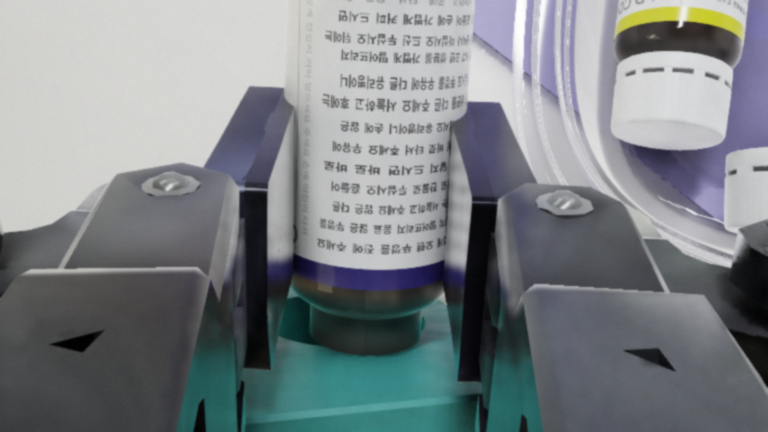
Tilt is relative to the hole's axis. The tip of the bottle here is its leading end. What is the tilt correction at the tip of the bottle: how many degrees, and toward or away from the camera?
5° toward the camera
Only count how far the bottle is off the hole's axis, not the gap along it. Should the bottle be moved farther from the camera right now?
Yes
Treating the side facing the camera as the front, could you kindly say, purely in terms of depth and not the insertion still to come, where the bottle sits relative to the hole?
In front of it
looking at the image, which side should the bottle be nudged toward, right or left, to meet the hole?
left
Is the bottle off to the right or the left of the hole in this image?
The right
